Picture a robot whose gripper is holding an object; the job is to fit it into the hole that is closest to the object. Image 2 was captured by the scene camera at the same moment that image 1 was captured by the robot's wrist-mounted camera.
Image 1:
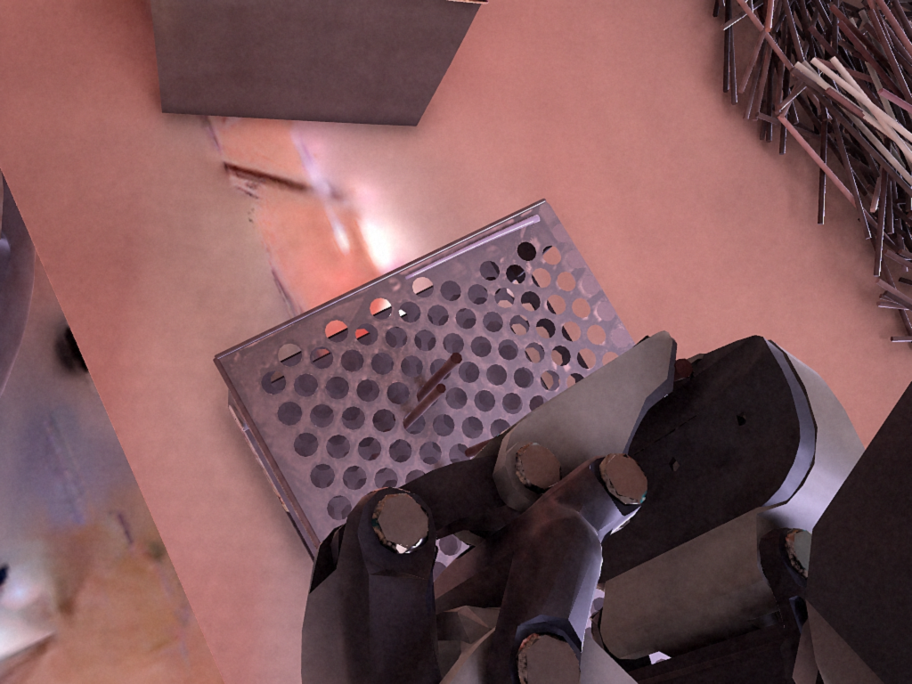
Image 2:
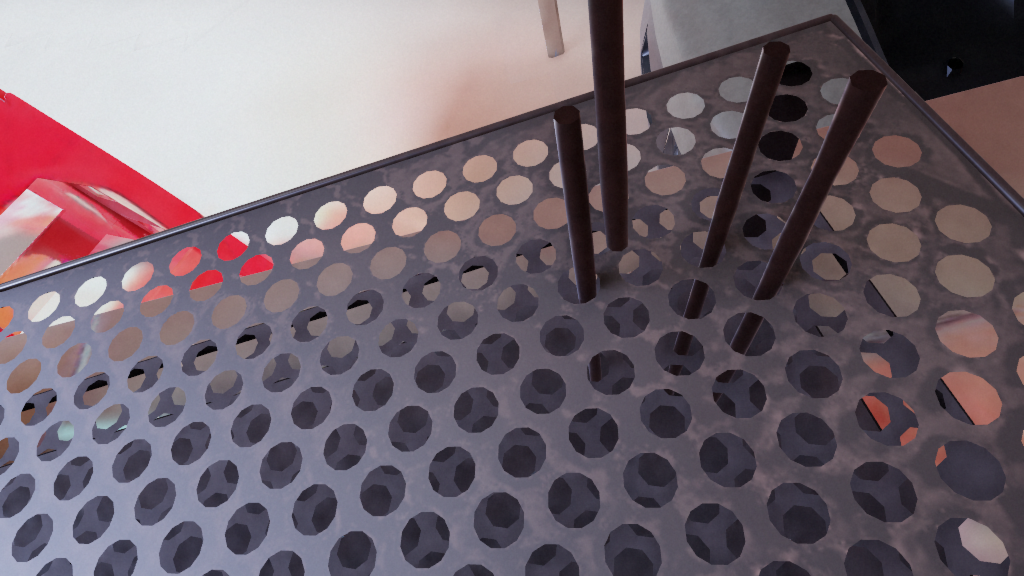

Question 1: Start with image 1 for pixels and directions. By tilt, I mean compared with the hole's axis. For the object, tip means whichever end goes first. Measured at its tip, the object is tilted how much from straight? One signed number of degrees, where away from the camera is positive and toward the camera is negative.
-1.9°
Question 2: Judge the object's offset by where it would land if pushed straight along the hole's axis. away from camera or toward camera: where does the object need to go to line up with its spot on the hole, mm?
away from camera, 3.0 mm
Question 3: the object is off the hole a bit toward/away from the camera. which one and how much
toward, 3.0 mm
